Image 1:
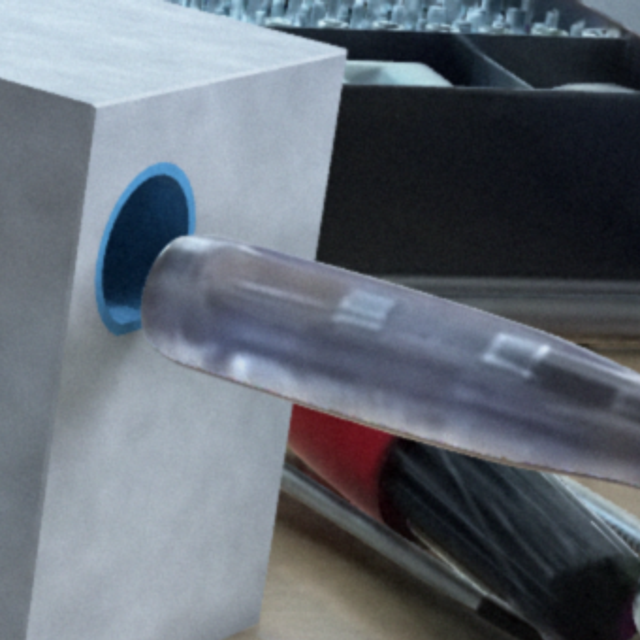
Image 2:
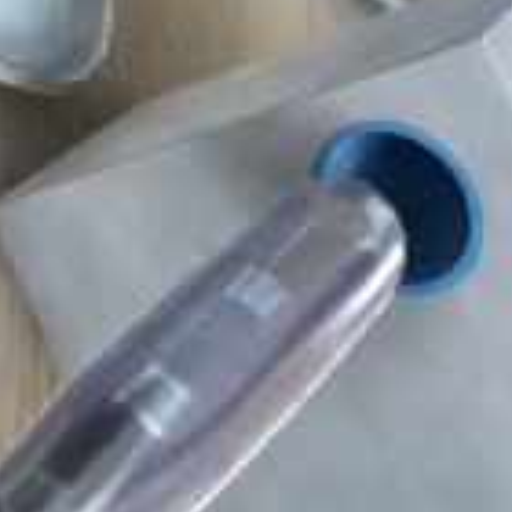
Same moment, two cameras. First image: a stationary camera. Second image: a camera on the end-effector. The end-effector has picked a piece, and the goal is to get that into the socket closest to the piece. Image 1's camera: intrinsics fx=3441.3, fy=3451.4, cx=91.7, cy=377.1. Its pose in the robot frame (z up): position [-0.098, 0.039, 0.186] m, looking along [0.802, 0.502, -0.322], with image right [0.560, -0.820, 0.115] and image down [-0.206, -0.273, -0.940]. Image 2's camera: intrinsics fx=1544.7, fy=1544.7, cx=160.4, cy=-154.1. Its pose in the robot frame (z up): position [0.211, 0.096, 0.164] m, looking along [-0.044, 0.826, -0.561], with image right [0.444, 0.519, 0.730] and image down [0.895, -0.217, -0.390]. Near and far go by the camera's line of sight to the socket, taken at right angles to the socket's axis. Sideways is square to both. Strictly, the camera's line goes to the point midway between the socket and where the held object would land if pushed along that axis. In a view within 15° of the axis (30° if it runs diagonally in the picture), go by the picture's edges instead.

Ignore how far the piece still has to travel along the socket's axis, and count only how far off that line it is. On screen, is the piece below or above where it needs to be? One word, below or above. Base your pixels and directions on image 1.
below
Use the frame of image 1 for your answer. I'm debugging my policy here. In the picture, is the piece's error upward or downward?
Downward
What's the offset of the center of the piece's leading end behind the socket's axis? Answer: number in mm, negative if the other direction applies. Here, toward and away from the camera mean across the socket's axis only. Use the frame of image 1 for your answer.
1
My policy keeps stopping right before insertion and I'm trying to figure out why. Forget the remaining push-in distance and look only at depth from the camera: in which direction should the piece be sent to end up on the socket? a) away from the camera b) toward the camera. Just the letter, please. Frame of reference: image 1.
b
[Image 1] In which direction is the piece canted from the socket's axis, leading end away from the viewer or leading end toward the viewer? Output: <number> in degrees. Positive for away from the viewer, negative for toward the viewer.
1
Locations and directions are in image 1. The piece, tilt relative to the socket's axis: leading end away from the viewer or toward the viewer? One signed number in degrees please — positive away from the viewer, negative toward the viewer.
1
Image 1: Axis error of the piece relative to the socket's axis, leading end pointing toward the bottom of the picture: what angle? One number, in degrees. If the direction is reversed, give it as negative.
0
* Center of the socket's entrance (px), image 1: [146, 250]
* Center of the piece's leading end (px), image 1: [164, 290]
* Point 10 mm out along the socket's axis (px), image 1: [213, 271]
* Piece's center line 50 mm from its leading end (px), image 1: [515, 397]
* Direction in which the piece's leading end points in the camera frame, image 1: [-0.81, -0.26, 0.52]
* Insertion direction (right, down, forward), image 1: [-0.82, -0.27, 0.50]
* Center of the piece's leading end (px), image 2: [352, 229]
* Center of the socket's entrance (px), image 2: [393, 208]
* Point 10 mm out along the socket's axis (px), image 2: [358, 244]
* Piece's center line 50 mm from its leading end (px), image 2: [128, 449]
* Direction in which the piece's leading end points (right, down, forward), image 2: [0.52, -0.20, 0.83]
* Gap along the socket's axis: 3 mm
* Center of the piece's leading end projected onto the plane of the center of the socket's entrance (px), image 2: [364, 217]
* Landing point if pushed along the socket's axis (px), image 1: [141, 282]
